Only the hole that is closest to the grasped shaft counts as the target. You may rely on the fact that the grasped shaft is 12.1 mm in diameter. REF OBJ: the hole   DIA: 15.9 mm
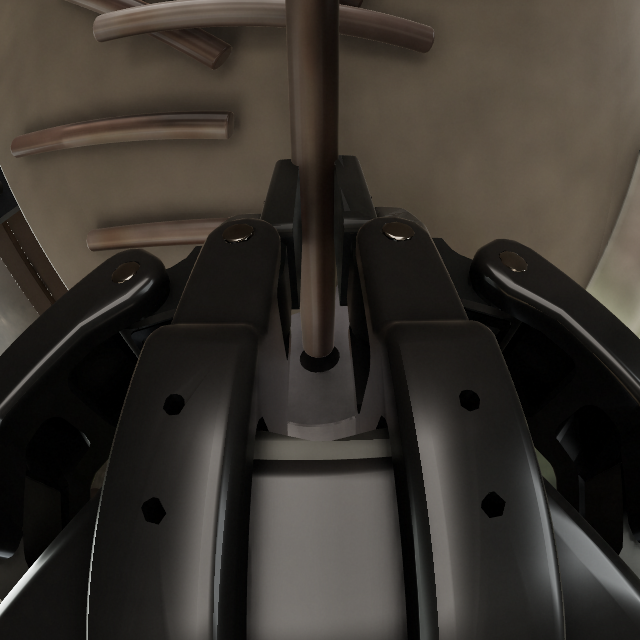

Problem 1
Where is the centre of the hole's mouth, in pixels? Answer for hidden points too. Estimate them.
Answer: (319, 357)

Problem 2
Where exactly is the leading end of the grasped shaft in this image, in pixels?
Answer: (318, 346)

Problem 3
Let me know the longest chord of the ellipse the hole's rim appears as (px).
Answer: 40

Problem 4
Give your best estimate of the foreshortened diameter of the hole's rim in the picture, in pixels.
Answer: 29

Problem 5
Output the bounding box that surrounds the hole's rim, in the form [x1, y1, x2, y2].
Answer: [299, 342, 339, 372]

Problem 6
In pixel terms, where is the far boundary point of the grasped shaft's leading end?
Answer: (316, 335)

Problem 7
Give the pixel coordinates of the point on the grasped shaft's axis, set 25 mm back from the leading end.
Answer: (317, 297)

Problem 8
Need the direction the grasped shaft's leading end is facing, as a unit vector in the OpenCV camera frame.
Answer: [0.01, 0.72, 0.69]

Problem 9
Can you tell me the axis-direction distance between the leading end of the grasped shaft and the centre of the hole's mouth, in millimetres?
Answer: 4.2

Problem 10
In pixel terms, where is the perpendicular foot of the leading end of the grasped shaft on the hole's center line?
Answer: (318, 349)

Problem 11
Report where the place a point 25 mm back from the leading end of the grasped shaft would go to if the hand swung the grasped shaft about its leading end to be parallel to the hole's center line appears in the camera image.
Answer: (308, 296)

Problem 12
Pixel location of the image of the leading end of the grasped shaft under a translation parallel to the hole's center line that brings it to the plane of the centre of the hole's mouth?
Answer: (319, 354)

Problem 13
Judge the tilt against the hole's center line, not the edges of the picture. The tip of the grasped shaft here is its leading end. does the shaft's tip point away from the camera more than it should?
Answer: yes

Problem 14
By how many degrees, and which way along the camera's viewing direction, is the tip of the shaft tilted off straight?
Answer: 4° away from the camera

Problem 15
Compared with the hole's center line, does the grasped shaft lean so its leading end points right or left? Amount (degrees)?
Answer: 7° left

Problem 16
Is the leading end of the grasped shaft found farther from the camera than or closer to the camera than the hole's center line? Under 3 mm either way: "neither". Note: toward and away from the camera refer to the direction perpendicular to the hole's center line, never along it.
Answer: neither
